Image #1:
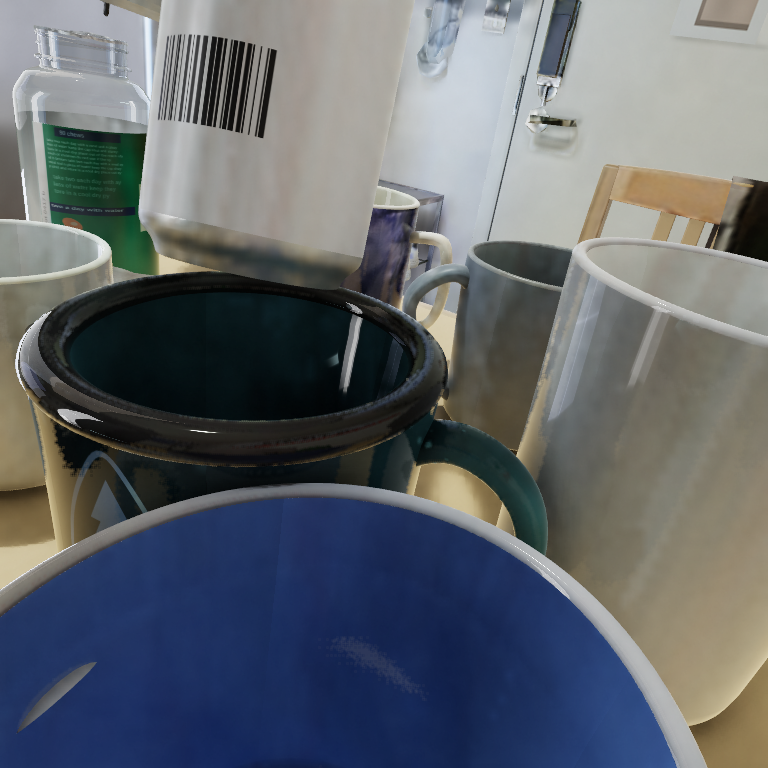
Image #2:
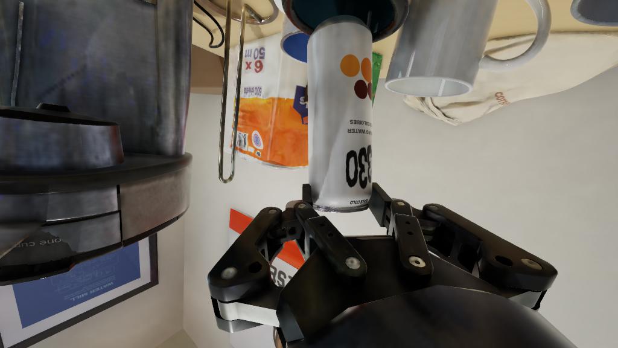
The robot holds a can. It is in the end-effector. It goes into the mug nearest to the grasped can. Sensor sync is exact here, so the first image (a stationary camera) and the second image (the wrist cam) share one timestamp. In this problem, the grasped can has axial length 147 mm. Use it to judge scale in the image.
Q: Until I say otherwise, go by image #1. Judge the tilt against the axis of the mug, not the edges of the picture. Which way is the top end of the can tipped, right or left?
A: It's tipped right.
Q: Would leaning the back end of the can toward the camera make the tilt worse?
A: No
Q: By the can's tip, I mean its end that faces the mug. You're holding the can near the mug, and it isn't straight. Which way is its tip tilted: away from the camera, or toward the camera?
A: toward
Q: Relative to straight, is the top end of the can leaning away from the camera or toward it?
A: It leans 14 degrees away from the camera.
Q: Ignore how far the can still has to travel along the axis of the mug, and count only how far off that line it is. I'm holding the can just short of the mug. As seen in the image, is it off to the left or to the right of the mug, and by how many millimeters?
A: To the left, 1 mm
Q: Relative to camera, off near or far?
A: Far
